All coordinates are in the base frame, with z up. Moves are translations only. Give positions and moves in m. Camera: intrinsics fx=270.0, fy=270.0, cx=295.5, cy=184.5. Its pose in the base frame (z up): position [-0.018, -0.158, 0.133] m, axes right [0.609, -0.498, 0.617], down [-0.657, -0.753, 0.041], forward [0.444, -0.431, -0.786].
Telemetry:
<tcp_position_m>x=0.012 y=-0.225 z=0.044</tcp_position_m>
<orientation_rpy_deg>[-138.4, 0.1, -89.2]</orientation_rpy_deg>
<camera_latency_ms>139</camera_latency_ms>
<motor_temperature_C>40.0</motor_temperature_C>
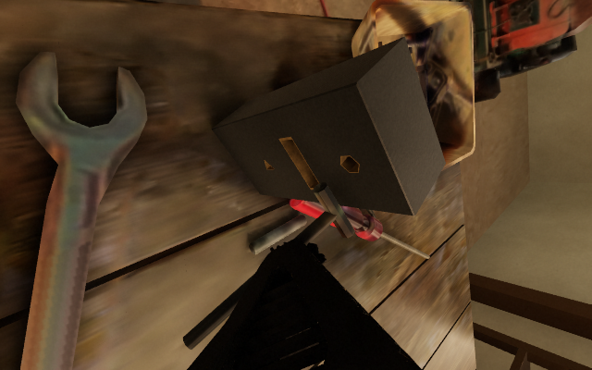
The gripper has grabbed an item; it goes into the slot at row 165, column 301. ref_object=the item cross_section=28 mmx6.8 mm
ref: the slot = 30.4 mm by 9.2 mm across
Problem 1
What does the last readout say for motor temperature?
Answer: 40.0 C
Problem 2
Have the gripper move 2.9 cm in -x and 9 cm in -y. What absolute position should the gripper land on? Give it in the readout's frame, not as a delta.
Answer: x=-0.017 y=-0.315 z=0.044
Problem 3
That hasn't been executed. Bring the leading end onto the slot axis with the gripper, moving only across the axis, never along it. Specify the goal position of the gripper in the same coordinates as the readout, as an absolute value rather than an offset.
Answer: x=0.012 y=-0.209 z=0.021
